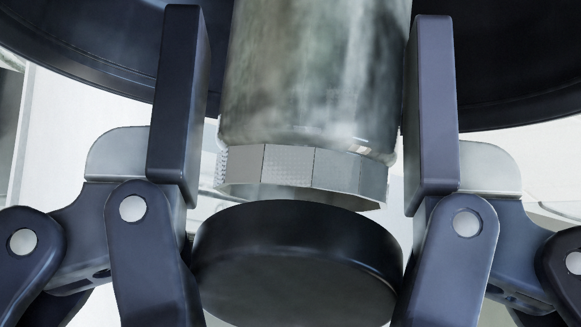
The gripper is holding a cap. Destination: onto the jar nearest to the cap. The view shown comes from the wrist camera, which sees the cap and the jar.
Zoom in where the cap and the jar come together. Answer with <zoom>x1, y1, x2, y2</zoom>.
<zoom>160, 27, 460, 327</zoom>
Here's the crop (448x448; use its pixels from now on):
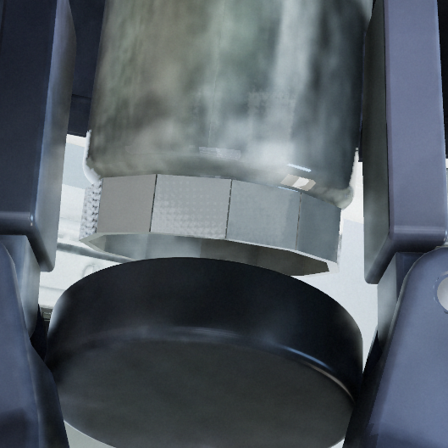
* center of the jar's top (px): [209, 256]
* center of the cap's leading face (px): [206, 337]
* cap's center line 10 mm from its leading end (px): [199, 402]
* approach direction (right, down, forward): [0.11, -0.98, 0.18]
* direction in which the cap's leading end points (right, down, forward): [0.09, -0.82, 0.56]
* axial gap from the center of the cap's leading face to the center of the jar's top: 12.0 mm
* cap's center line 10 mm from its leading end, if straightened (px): [198, 408]
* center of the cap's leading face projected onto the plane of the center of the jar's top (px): [215, 255]
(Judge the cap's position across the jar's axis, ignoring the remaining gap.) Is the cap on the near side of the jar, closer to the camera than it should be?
Yes
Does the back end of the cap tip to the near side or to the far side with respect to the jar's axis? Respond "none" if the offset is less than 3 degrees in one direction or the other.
near side
